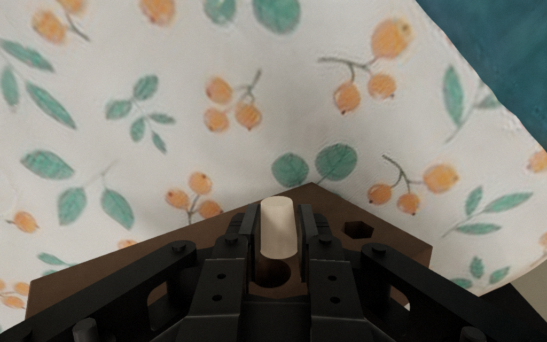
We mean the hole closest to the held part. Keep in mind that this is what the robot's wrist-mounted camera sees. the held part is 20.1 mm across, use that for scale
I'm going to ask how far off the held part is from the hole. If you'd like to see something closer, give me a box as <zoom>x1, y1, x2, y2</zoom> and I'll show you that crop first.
<zoom>230, 182, 390, 342</zoom>
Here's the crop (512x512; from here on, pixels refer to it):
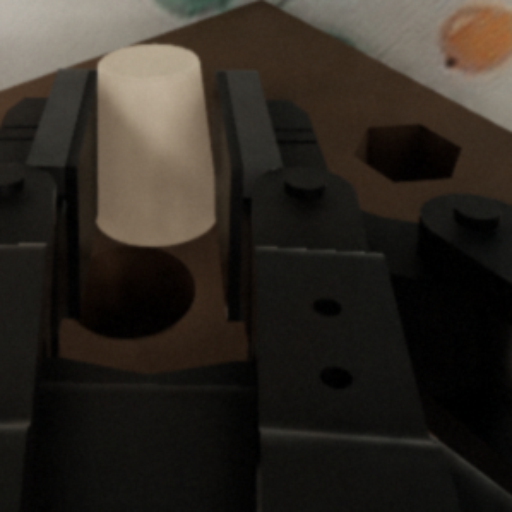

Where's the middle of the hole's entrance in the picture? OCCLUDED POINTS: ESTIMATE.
x=129, y=289

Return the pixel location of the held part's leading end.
x=156, y=214

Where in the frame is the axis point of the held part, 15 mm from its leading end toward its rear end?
x=152, y=129

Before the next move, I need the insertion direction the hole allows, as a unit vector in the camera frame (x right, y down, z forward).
[0.05, 0.91, 0.40]

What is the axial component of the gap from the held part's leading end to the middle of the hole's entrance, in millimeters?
15

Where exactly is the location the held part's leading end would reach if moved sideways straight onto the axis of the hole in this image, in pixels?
x=124, y=216

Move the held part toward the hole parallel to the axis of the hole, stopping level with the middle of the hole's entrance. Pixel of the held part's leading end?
x=160, y=287

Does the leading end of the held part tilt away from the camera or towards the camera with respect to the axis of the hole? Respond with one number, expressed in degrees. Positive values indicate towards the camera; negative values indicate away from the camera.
+9

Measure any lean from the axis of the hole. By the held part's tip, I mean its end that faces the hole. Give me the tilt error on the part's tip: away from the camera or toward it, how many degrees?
Toward the camera, 9°
